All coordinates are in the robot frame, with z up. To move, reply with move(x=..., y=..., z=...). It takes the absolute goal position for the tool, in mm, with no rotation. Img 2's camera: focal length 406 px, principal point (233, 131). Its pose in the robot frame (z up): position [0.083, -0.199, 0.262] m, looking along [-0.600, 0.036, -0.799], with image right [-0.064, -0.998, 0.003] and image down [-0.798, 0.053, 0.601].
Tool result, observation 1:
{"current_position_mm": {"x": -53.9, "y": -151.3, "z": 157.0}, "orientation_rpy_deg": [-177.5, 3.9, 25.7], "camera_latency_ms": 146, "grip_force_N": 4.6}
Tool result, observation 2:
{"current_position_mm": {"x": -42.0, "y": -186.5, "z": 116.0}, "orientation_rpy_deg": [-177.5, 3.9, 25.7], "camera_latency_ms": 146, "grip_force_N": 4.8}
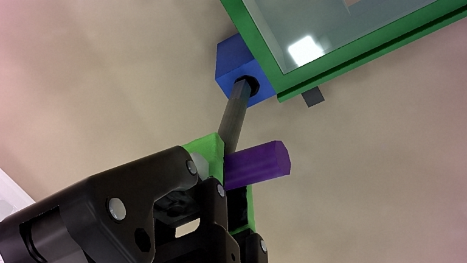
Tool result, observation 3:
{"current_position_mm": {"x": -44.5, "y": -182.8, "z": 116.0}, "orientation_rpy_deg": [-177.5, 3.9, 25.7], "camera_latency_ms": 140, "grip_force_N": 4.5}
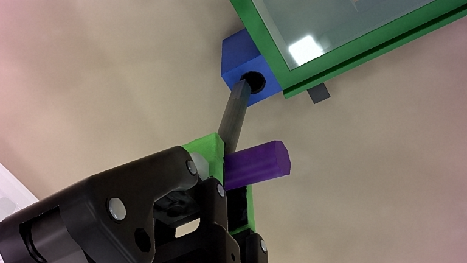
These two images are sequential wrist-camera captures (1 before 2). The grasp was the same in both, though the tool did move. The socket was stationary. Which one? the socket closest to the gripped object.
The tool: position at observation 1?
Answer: {"x": -53.9, "y": -151.3, "z": 157.0}

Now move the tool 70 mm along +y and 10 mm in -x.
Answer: move(x=-54.5, y=-112.8, z=116.0)
